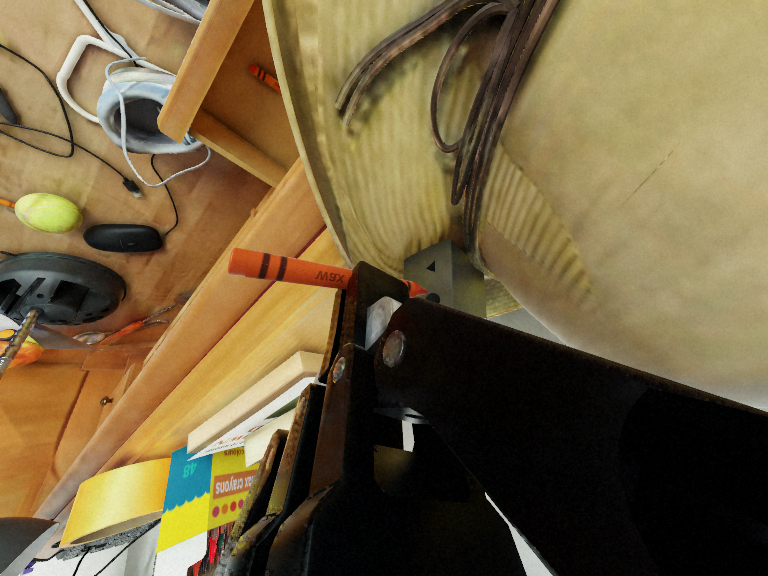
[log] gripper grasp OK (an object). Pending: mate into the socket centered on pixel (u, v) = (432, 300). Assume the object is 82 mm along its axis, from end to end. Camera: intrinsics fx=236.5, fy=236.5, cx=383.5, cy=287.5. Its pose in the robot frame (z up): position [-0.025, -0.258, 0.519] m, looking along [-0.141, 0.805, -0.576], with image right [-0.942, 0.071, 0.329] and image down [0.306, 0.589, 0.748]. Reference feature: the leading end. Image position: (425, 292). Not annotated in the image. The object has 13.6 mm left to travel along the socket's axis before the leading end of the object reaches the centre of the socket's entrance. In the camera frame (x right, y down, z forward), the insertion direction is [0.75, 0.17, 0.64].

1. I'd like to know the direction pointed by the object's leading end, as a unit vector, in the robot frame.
[-0.76, 0.65, -0.06]
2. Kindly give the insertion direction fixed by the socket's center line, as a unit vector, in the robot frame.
[-0.74, 0.67, 0.00]
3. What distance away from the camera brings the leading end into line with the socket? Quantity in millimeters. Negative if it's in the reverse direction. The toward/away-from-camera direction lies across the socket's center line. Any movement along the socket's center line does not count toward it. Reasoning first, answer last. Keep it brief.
Leading end at (425, 292), socket at (432, 300)
Gap along the axis ≈ 13.6 mm
Pushed straight in, it lands at (442, 296)
Its miss has a component of 8.7 px towards the camera
Scale that way ≈ 1.54 px/mm
Offset = 8.7 / 1.54 = 5.6 mm
=> 5.6
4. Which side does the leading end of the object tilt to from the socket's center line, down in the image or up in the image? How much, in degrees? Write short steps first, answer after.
Leading end at (425, 292)
50 mm back along its center line: (336, 277)
If it were straight, that would be at (335, 269)
The difference has a component of 7.6 px down in the image
At about 2.87 px/mm, that's 7.6 / 2.87 = 2.6 mm
Its tail end leans asin(2.6 / 50) = 3° that way, so its leading end points up in the image
=> 3° up
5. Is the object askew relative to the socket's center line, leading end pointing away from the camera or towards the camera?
Away
